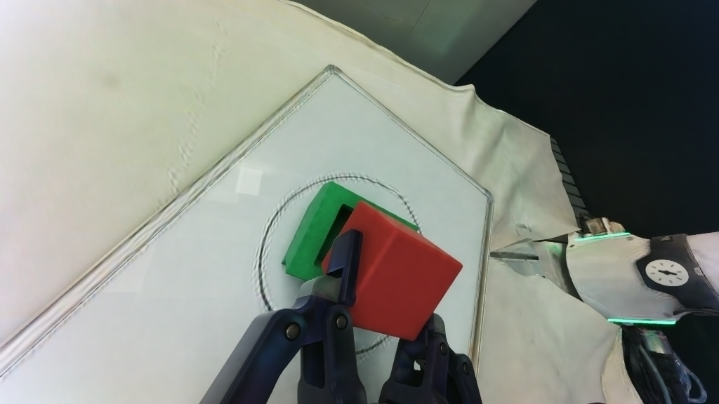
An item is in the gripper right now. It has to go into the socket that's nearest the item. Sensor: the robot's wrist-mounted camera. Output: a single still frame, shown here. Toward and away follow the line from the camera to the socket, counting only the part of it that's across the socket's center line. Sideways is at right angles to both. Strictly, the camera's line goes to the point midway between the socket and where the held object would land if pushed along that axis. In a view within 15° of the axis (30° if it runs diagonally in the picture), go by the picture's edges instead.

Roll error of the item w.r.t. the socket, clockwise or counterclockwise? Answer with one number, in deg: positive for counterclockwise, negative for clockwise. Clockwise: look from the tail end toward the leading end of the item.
-1
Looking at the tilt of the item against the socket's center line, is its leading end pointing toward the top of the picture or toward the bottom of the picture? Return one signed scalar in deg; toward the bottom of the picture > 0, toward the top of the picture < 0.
-13
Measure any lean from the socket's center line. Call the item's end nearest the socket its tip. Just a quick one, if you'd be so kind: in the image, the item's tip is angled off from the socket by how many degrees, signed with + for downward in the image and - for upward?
-13°
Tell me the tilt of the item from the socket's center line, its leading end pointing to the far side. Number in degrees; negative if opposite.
-9
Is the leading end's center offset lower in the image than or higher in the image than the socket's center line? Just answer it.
higher
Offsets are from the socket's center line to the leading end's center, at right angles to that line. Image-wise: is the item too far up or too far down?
Too far up
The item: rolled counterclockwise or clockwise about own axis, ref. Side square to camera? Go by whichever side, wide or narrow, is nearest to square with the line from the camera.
counterclockwise
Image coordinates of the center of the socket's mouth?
(356, 246)
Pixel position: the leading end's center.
(369, 245)
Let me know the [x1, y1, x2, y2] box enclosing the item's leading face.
[320, 198, 413, 285]
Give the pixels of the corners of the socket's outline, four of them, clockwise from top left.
(342, 203), (395, 229), (370, 287), (312, 265)
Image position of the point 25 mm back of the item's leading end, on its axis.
(384, 265)
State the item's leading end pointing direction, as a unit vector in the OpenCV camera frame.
[-0.32, -0.27, 0.91]
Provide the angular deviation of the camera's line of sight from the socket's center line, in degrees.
21
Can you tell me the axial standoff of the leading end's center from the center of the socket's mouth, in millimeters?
25
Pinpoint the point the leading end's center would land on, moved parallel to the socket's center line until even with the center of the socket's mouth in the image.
(357, 239)
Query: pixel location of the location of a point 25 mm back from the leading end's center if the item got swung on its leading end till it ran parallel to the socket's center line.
(384, 253)
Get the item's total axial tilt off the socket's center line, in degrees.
16
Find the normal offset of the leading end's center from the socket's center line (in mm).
5
